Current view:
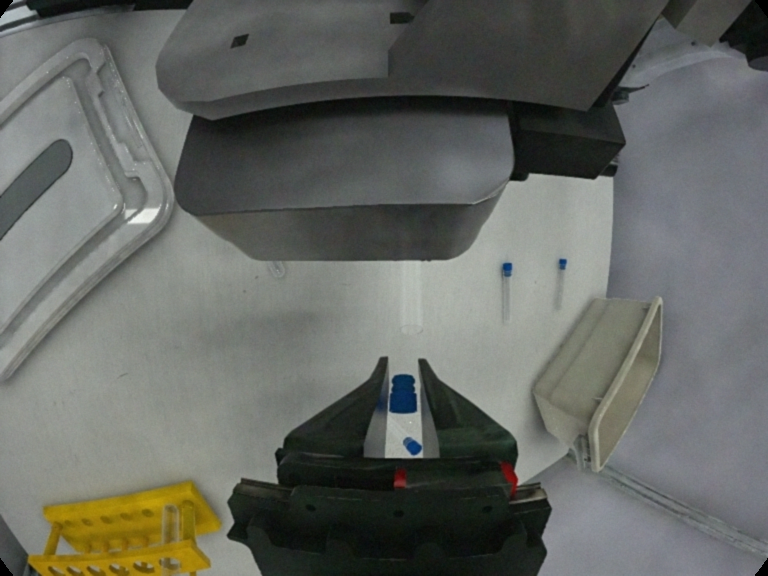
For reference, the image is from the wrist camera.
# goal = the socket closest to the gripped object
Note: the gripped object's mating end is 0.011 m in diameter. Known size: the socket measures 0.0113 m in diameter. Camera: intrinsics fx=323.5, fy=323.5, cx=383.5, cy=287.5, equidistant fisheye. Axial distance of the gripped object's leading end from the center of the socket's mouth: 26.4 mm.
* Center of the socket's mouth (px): [411, 330]
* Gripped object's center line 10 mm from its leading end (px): [403, 397]
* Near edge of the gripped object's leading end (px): [403, 373]
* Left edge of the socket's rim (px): [400, 330]
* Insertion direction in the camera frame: [0.04, -0.84, 0.53]
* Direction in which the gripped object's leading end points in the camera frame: [0.03, -0.86, 0.51]
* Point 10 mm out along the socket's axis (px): [411, 348]
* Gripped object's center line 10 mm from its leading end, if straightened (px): [403, 397]
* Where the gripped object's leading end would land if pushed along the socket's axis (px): [404, 326]
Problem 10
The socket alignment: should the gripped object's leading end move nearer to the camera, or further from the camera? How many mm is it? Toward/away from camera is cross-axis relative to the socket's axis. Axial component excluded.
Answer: 4.6 mm further
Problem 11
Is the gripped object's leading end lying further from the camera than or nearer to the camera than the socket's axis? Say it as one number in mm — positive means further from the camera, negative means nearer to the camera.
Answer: -4.6
